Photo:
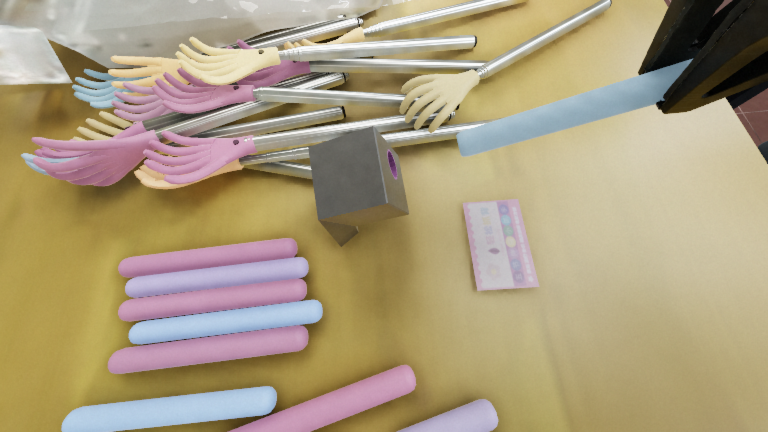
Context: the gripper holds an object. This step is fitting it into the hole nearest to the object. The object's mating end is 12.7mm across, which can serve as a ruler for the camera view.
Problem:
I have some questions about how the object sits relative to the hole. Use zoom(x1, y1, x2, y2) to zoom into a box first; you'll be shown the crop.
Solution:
zoom(360, 0, 580, 220)
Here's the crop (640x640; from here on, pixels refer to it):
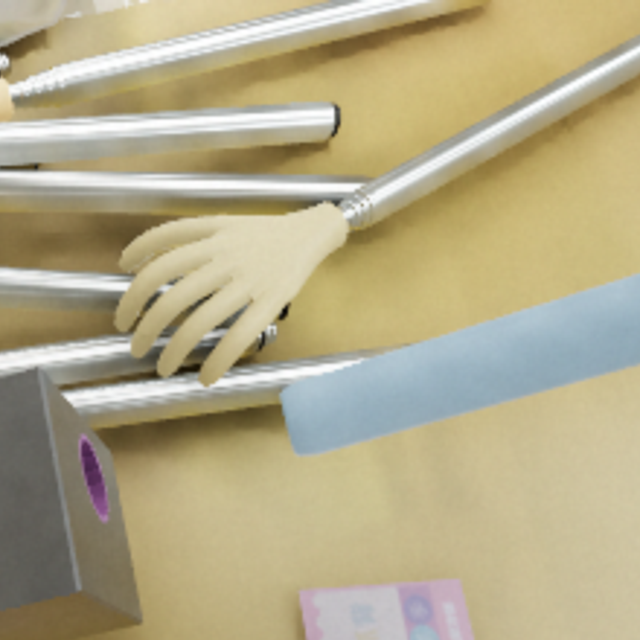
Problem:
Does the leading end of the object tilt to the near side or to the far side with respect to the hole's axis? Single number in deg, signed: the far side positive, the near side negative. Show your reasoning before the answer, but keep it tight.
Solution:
If it were straight, the object would be seen about 92° from end-on
It's seen about 89° from end-on
Its tail end leans 92 - 89 = 3° to the near side, so its leading end points to the far side
Answer: 3
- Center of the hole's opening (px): (94, 478)
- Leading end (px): (287, 424)
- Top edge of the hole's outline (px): (84, 439)
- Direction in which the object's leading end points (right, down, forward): [-0.92, 0.21, 0.33]
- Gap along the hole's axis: 34.0 mm
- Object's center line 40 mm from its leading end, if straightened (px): (547, 351)
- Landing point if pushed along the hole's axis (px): (97, 477)
